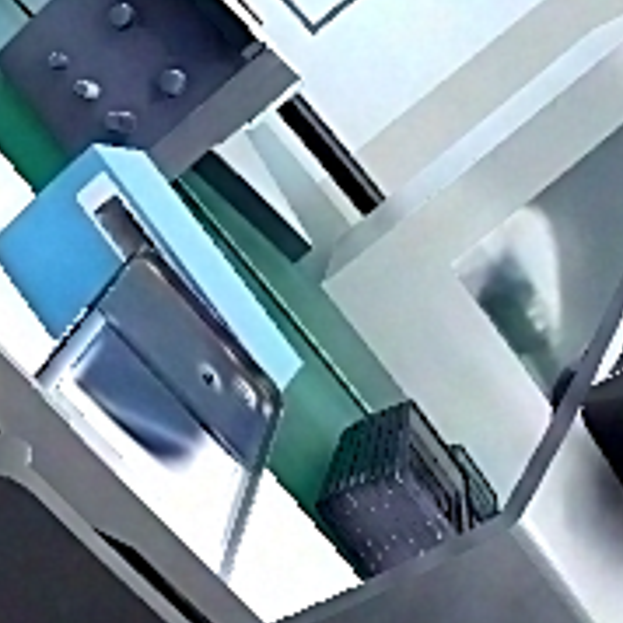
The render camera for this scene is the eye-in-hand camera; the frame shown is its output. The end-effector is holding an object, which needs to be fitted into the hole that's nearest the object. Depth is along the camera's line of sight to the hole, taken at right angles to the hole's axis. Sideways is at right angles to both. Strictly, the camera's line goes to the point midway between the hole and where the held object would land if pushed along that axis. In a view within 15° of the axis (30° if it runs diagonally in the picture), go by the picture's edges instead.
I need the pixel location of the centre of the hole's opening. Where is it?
[168, 289]
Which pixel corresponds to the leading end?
[213, 324]
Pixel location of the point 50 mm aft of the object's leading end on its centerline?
[175, 396]
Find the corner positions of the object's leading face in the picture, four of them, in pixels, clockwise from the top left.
[142, 258], [155, 247], [281, 388], [266, 397]
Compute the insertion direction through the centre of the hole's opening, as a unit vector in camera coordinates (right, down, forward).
[0.32, -0.16, 0.93]
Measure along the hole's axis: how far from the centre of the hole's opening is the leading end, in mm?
Unclear at this size: probably 0 to 32 mm. A closer look would help.
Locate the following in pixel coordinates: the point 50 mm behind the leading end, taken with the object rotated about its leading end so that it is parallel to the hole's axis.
[170, 349]
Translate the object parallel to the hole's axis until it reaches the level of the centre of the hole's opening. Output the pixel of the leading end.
[220, 319]
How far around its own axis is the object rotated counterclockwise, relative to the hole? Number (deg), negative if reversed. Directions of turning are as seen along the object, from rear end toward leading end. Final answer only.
0
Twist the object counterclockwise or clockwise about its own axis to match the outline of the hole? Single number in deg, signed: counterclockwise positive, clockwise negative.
0
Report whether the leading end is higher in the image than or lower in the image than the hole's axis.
lower
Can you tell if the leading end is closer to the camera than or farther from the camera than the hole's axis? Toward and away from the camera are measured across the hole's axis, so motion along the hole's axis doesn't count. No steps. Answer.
closer
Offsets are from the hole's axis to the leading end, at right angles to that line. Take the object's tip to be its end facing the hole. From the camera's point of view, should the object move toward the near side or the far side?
Toward the far side.
